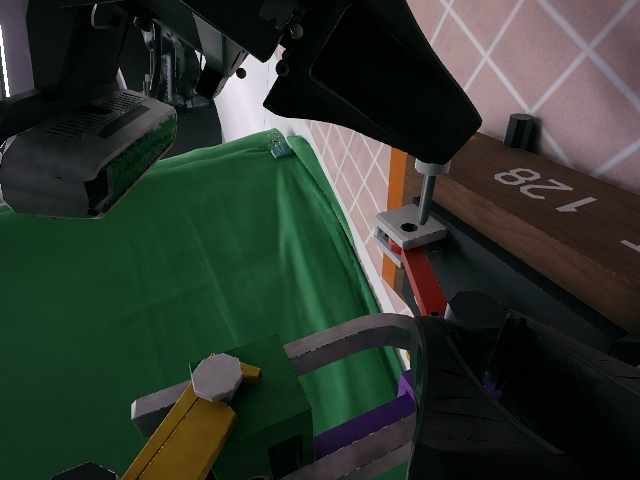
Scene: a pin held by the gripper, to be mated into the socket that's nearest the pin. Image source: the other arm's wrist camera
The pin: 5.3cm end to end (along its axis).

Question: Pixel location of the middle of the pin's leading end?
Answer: (421, 224)

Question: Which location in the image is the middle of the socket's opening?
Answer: (409, 227)

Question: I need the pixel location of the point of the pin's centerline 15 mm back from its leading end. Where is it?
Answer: (427, 194)

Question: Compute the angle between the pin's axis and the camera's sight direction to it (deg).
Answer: 62.9

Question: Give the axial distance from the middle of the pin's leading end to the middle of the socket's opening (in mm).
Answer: 7

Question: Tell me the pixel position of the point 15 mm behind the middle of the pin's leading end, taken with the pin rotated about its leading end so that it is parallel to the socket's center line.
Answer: (425, 195)

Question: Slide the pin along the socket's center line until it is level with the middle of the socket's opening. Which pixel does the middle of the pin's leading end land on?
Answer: (419, 237)

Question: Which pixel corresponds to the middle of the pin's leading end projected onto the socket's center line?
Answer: (410, 215)

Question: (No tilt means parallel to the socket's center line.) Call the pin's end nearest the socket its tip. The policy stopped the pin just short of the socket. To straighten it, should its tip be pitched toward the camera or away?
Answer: Its tip should be pitched away from the camera.

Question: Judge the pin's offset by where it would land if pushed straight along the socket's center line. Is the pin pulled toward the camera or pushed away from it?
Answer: pulled

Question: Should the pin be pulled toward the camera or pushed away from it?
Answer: pushed
